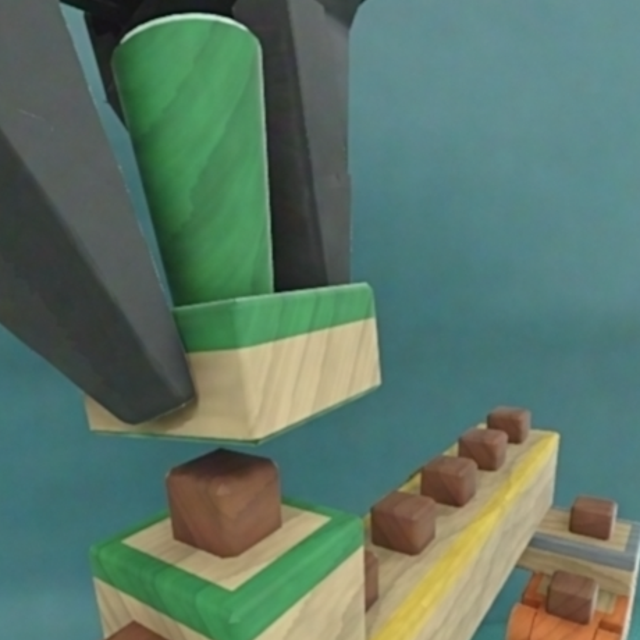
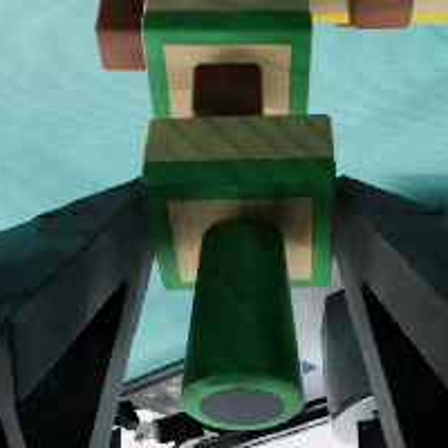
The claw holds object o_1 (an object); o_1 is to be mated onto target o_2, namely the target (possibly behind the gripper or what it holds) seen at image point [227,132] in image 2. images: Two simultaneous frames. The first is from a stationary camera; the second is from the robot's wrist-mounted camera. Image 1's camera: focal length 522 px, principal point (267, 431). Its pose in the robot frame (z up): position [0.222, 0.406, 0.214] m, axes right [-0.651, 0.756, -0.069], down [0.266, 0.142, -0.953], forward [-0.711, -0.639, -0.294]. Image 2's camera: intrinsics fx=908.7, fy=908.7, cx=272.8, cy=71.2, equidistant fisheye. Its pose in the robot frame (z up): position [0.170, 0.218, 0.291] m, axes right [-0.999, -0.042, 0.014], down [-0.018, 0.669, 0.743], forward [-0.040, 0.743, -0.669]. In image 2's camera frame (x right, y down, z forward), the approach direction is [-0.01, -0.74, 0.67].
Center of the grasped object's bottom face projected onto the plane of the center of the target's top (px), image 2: (243, 139)
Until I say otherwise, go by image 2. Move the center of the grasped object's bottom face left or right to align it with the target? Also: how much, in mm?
Left, 3.0 mm
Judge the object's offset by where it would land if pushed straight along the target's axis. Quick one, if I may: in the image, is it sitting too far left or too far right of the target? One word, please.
right
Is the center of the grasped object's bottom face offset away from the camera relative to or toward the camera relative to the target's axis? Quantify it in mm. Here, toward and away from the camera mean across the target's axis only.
Away, 2.0 mm
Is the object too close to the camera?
No.
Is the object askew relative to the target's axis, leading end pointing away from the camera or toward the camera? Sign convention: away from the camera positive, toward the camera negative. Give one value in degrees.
5
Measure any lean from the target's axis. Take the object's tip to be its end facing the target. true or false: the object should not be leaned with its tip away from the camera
true
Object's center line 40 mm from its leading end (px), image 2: (242, 367)
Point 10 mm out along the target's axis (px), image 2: (226, 176)
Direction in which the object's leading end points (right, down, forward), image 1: [0.14, 0.96, 0.24]
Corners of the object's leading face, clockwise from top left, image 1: (87, 436), (230, 390), (384, 388), (257, 449)
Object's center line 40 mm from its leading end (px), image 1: (194, 113)
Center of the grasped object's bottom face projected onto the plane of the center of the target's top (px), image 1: (244, 459)
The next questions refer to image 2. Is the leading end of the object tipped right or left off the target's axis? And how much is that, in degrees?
0°
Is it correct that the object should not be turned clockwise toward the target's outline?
No
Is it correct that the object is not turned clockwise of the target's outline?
Yes
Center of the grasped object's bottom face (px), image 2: (243, 172)
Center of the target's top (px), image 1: (221, 463)
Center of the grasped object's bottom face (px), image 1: (240, 411)
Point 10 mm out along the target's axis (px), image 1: (214, 398)
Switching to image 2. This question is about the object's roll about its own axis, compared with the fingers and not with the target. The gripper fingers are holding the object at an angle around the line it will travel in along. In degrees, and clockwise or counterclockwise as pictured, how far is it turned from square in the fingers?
2 degrees, counterclockwise
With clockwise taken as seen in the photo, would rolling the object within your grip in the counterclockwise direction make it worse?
Yes
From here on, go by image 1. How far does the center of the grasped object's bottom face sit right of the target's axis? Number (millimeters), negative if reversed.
3.6
